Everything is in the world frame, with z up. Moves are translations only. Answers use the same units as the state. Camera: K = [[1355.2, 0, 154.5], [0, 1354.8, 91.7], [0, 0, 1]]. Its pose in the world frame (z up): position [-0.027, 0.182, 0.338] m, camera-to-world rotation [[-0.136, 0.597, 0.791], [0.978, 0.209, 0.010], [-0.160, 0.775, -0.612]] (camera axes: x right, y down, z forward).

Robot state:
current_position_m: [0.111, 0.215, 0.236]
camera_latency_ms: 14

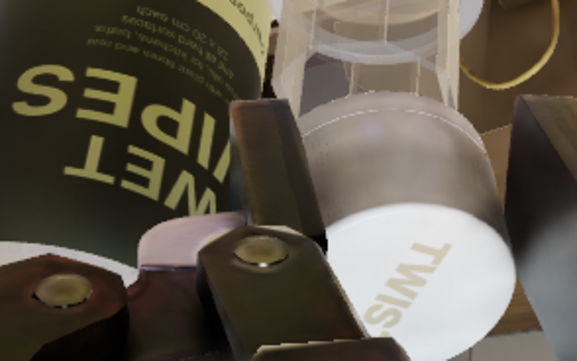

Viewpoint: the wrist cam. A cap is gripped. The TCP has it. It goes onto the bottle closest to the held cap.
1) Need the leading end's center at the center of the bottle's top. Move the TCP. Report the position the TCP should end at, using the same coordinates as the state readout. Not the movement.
[0.111, 0.213, 0.222]
